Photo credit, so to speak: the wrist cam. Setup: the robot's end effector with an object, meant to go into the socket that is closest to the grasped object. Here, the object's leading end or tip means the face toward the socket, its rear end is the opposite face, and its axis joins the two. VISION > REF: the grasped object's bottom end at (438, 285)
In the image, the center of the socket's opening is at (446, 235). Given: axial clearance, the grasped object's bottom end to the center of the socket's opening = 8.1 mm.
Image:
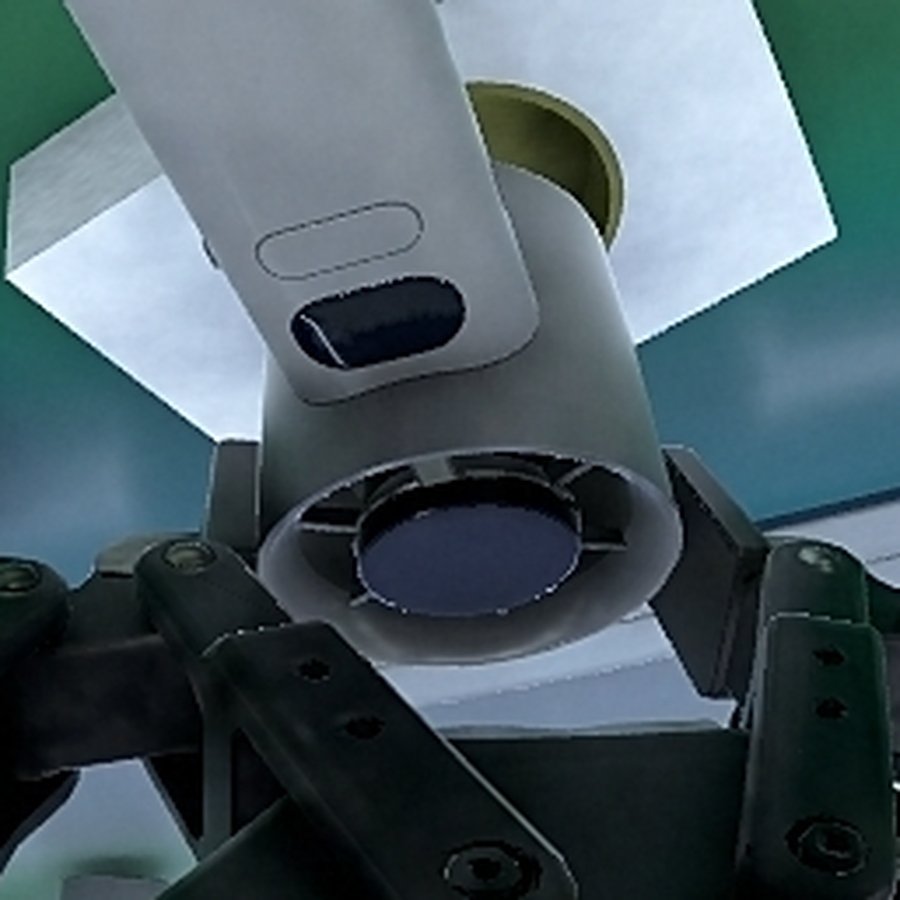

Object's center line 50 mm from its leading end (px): (468, 550)
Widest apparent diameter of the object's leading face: 337 px
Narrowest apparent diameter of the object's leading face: 237 px
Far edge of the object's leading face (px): (472, 387)
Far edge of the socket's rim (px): (480, 340)
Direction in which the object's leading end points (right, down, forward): [0.00, -0.73, 0.68]
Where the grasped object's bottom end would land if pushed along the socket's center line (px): (427, 251)
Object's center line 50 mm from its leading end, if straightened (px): (519, 544)
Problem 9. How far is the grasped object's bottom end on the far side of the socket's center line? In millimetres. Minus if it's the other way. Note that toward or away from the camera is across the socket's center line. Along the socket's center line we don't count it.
+2
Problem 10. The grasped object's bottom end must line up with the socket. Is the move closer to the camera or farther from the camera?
Closer
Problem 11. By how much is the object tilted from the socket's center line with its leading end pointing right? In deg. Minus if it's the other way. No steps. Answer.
+8
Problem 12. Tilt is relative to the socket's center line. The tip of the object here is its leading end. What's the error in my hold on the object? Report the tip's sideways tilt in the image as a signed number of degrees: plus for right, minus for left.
8°
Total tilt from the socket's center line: 8°
